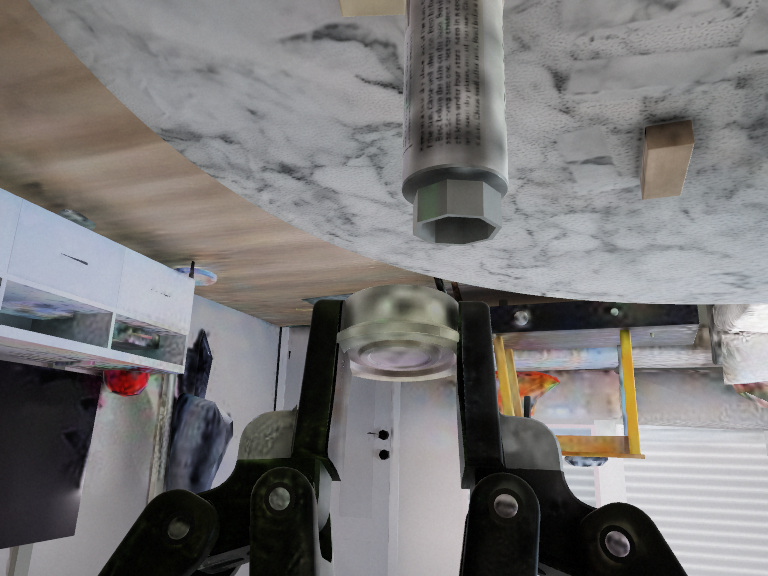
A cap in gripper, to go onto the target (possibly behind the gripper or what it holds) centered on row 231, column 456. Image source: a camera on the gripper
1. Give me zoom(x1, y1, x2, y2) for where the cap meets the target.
zoom(250, 100, 570, 420)
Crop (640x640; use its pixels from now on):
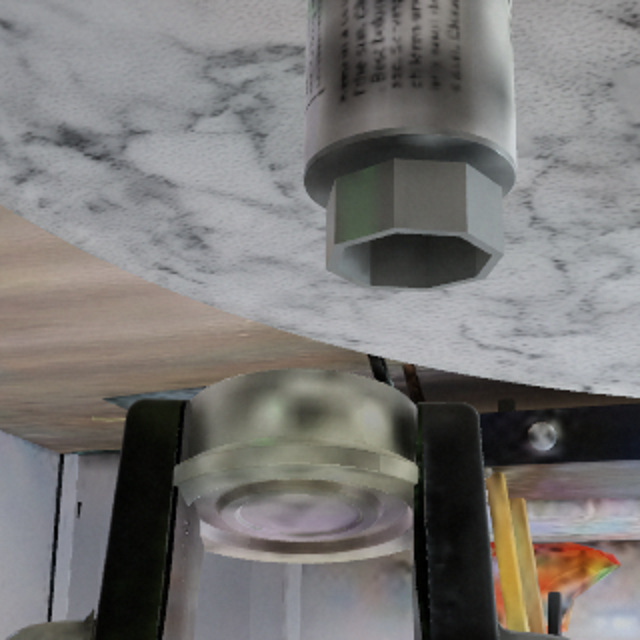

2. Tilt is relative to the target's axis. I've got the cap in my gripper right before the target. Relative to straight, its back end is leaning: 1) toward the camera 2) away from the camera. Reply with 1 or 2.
1

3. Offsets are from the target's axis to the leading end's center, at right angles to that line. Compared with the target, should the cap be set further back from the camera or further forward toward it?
Further back

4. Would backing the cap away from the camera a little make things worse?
No

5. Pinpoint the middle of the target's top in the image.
x=412, y=262

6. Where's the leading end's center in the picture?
x=301, y=418

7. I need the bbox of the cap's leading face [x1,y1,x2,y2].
[184, 366, 419, 461]

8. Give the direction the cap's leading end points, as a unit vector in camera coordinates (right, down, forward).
[0.03, -0.90, 0.43]

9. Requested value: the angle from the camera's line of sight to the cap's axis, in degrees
67

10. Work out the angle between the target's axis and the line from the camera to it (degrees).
69

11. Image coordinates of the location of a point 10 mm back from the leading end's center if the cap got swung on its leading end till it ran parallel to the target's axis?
x=299, y=499

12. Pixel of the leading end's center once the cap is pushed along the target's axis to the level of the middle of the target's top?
x=304, y=242
